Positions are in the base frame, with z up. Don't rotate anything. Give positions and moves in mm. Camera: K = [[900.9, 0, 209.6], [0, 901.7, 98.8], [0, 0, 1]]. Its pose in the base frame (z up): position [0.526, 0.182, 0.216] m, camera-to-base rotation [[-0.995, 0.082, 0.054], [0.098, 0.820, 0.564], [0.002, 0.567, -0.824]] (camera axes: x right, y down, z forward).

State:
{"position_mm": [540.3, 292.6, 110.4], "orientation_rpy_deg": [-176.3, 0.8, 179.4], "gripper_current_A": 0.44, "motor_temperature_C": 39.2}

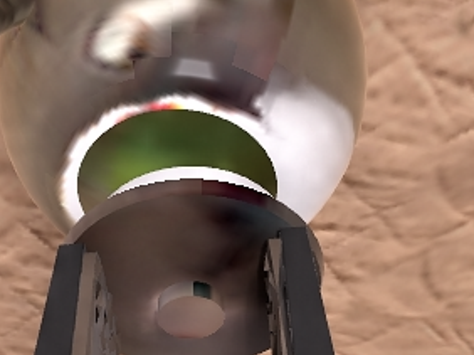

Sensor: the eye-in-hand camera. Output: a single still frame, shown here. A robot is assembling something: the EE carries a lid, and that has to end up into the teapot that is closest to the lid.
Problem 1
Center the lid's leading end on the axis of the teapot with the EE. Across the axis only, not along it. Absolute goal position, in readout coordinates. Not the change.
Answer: [543.6, 295.6, 110.4]
